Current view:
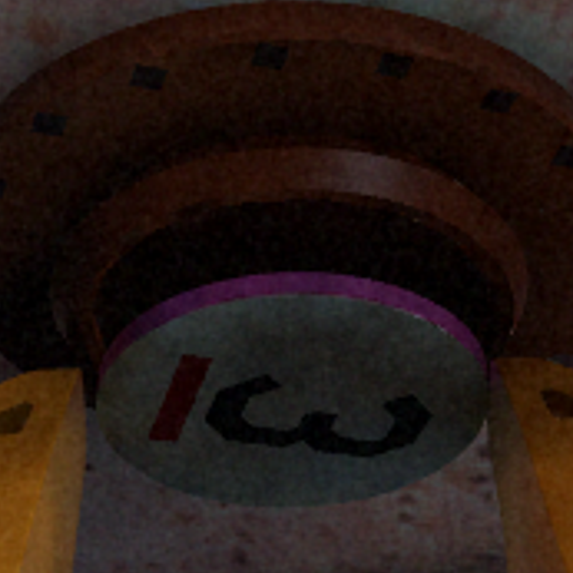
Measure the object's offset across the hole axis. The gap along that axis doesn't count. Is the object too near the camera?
No
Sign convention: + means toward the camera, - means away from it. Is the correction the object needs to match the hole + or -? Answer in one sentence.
The correction is +.
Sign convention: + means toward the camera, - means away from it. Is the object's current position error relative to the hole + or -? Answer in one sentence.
The error is -.
